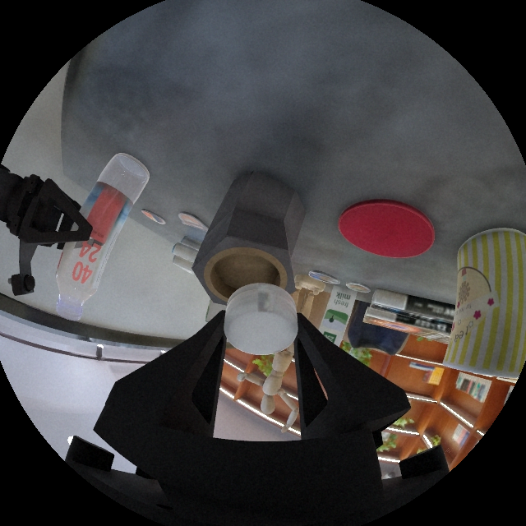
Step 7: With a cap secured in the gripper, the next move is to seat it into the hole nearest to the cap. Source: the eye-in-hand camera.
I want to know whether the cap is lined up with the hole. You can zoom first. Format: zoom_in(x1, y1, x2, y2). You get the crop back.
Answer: zoom_in(180, 210, 350, 380)
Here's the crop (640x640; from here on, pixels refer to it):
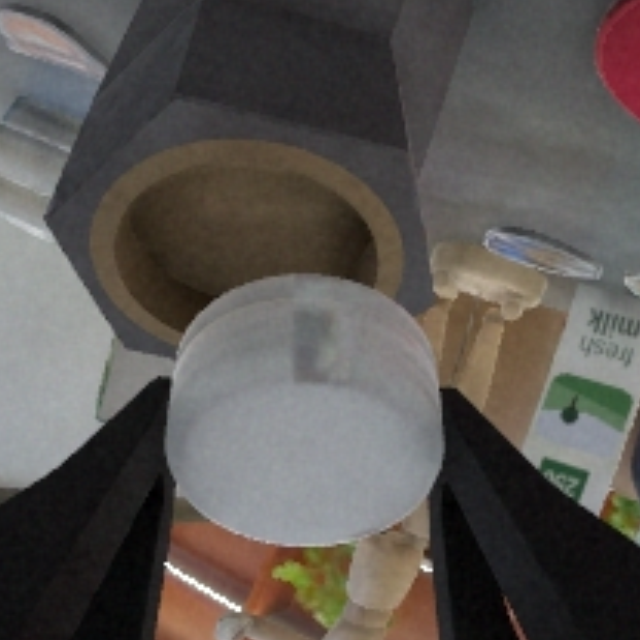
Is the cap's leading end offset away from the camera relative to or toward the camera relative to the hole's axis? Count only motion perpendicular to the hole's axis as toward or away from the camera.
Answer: away
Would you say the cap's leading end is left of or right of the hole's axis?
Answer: right
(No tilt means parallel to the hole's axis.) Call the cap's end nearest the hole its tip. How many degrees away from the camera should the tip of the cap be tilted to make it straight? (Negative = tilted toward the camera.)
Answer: -14°
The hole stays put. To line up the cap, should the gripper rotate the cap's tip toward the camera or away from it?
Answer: Rotate the tip 14° toward the camera.
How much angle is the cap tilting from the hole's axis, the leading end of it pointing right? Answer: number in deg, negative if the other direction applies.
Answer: 1
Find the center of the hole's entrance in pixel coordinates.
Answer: (245, 267)
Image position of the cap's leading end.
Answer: (305, 378)
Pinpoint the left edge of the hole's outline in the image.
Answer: (114, 258)
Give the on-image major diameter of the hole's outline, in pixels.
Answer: 266
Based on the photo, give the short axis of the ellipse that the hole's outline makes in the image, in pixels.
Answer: 185
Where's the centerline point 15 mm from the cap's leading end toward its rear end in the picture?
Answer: (304, 445)
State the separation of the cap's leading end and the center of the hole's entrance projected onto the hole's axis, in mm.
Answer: 18.0
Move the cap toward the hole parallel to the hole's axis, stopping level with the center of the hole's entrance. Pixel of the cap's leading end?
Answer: (306, 295)
